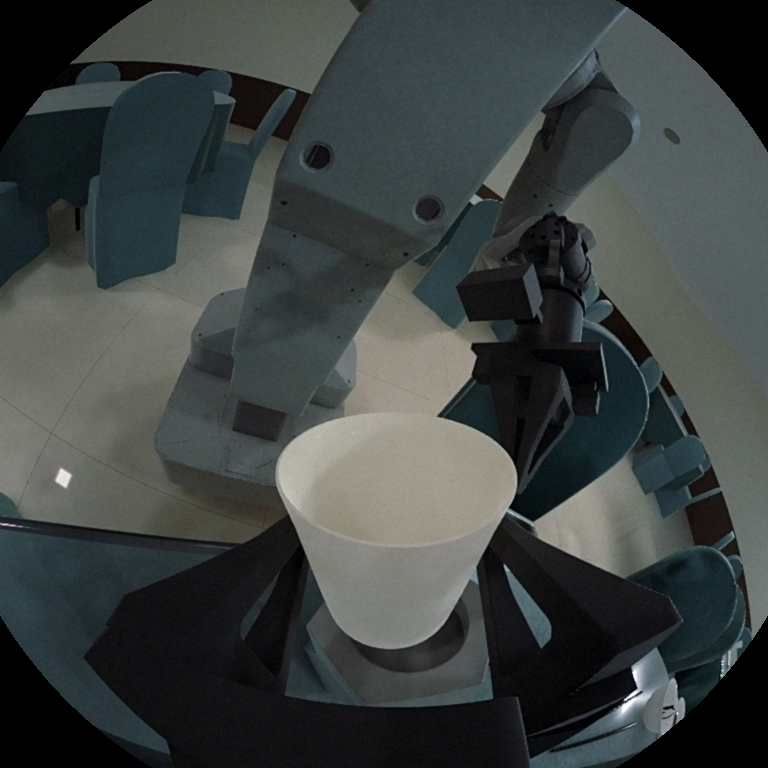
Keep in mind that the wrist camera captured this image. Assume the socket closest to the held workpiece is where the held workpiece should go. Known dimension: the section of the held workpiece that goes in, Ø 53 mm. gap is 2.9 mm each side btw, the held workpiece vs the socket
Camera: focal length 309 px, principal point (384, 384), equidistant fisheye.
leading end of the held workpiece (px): (389, 599)
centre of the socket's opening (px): (408, 619)
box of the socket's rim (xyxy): [346, 574, 469, 672]
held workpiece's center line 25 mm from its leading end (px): (391, 564)
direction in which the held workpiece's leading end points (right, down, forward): [-0.02, 0.95, 0.30]
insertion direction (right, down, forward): [-0.01, 0.95, 0.31]
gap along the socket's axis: 24.1 mm
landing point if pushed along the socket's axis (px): (388, 624)

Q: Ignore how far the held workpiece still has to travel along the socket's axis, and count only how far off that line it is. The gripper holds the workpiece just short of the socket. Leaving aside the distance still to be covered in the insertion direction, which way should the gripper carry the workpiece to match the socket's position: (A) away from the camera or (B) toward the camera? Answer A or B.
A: A

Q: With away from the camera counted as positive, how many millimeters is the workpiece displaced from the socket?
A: -4.0 mm
